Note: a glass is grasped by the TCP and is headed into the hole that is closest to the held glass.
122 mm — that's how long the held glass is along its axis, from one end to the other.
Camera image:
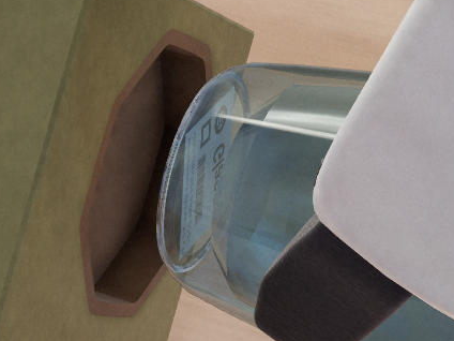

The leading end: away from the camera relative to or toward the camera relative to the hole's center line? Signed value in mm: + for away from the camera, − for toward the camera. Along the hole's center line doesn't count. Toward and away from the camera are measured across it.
+21.6

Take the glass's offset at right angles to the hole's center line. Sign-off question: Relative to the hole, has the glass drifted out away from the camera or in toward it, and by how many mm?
Out away from the camera, 21.6 mm

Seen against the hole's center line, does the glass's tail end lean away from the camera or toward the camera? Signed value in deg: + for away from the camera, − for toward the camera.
+0.5

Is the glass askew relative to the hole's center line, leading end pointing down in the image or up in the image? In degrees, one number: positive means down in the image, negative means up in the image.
-0.2

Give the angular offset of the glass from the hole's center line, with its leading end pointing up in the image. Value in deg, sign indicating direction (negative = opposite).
+0.2

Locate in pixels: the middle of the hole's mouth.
(151, 177)

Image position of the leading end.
(200, 171)

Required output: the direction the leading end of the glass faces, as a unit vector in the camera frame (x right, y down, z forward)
[-0.88, -0.28, 0.39]

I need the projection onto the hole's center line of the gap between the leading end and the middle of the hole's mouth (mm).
2.6

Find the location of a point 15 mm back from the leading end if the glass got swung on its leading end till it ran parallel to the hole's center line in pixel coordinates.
(261, 188)

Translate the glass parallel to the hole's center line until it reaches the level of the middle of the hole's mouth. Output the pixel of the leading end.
(190, 168)
